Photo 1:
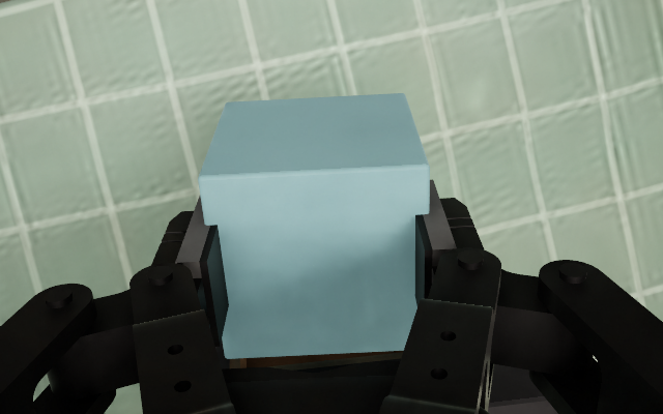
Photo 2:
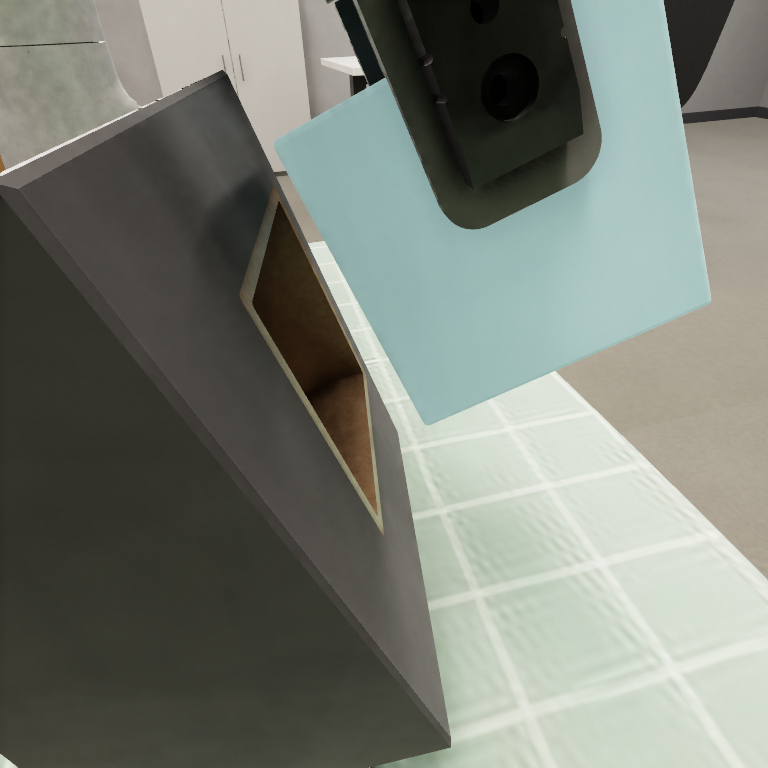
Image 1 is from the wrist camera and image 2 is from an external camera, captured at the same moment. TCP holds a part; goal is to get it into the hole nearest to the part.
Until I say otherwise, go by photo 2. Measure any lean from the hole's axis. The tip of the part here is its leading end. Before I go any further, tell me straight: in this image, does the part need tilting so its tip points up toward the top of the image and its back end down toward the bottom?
Yes
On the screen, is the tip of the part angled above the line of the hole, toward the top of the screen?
No
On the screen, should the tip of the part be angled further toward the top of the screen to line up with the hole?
Yes
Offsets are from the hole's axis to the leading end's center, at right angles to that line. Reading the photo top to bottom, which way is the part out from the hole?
Toward the top
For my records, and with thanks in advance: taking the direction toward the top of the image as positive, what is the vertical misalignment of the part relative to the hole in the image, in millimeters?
+14.5 mm
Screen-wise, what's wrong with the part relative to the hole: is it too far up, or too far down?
It's too far up on the screen.
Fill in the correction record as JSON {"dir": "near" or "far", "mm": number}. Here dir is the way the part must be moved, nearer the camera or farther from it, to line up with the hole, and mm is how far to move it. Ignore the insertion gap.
{"dir": "far", "mm": 5.8}
